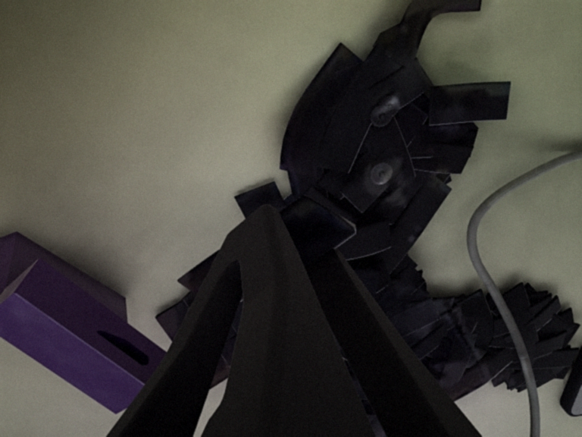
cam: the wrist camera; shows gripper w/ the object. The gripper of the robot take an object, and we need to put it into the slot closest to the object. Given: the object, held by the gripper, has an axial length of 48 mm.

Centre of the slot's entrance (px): (123, 345)
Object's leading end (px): (200, 296)
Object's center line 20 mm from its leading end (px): (251, 266)
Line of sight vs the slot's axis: 40°
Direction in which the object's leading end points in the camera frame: [-0.70, 0.44, 0.56]
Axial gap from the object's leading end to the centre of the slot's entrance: 31.0 mm
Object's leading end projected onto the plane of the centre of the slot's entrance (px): (131, 341)
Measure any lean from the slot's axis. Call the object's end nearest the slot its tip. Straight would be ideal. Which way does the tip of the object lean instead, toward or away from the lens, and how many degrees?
Away from the lens, 3°
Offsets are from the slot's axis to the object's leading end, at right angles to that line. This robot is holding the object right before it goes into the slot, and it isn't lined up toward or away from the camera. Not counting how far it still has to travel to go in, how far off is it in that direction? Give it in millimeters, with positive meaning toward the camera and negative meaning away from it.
-2.9 mm
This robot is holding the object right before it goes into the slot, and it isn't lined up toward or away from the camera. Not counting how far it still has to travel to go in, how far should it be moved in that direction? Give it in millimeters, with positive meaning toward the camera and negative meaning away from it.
+2.9 mm
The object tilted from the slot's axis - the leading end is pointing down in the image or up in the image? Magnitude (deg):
2° up
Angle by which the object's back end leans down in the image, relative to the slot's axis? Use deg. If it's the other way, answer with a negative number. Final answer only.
2
